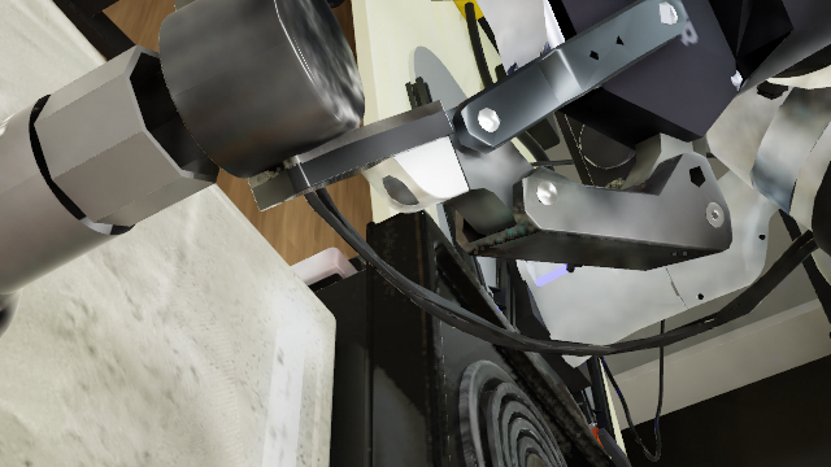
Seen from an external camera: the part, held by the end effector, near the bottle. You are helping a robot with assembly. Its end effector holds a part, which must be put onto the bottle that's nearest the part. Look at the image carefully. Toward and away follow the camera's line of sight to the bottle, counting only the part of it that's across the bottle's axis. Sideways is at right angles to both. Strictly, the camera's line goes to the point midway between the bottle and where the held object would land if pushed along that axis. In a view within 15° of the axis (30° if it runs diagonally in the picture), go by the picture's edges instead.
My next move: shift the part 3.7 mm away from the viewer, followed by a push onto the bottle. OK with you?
No. That move goes the wrong way. Tilt the part's back end 2.7° toward the top of the picture, pivoting on its leading end. Shift the part 3.7 mm toward the viewer. Then guide it straight on.
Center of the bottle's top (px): (177, 114)
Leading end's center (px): (212, 96)
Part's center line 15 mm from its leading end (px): (280, 64)
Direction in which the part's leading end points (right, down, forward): [-0.89, 0.36, 0.27]
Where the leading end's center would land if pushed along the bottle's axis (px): (185, 111)
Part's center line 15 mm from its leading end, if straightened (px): (278, 60)
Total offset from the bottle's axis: 3.7 mm
